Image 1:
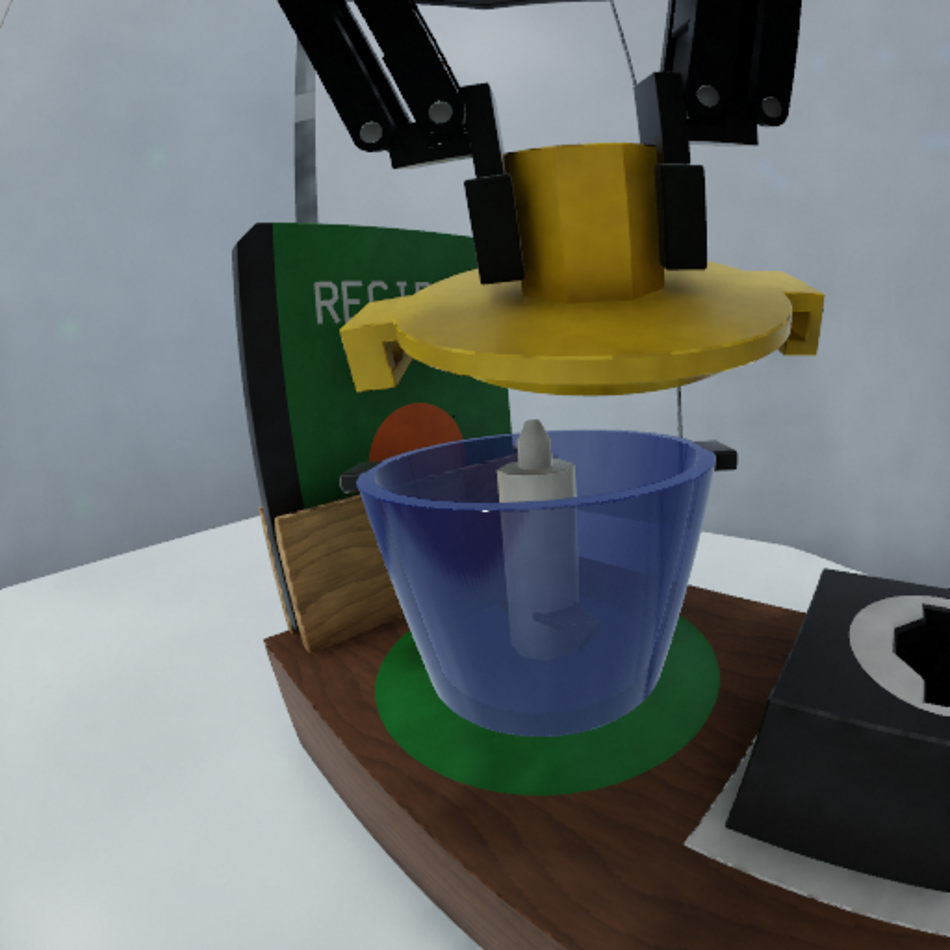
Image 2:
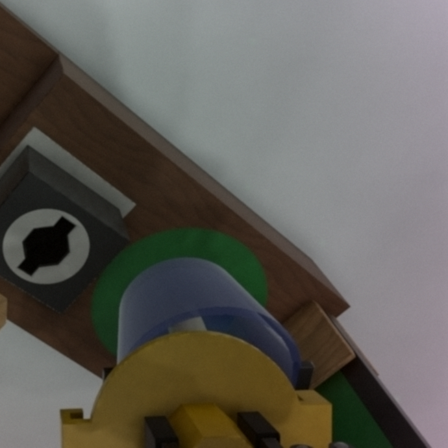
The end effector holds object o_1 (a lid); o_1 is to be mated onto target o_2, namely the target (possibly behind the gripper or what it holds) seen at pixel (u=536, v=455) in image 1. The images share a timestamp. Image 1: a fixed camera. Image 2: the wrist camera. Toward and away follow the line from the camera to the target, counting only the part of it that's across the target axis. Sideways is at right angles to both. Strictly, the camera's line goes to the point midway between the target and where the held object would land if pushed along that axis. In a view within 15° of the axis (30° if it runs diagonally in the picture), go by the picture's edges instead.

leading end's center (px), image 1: [594, 347]
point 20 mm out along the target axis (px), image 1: [527, 350]
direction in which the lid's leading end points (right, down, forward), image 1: [0.15, 0.81, 0.57]
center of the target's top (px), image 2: [207, 382]
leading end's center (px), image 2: [187, 423]
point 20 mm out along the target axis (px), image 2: [224, 424]
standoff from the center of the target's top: 19.5 mm
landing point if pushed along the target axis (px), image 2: [174, 382]
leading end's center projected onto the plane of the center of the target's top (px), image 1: [601, 451]

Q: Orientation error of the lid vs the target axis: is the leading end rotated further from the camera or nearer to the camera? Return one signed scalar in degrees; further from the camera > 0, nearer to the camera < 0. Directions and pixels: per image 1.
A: +23

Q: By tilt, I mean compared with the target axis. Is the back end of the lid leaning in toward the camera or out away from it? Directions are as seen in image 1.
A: toward

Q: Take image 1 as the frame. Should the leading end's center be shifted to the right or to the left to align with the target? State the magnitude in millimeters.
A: left, 12.5 mm

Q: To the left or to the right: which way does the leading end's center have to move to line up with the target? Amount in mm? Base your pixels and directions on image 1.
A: left, 12.5 mm
